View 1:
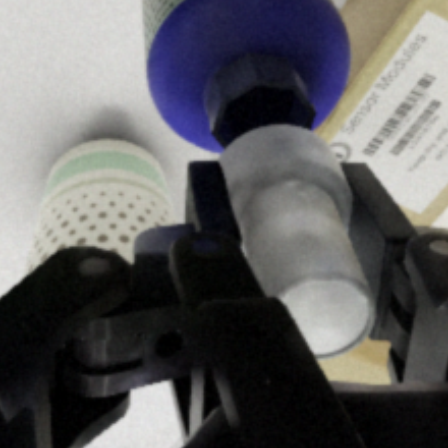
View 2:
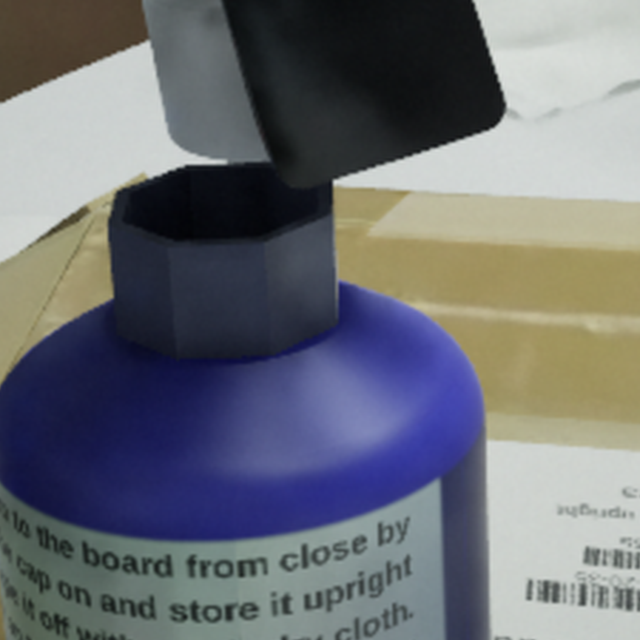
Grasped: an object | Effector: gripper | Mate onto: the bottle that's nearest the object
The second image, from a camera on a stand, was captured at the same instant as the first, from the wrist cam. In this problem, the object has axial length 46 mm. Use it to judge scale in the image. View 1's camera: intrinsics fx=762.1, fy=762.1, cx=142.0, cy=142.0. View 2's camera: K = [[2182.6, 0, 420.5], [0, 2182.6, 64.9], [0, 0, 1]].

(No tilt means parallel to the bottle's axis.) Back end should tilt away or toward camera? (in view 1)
away

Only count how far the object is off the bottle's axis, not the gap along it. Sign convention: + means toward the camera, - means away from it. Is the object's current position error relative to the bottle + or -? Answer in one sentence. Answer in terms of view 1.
The error is -.
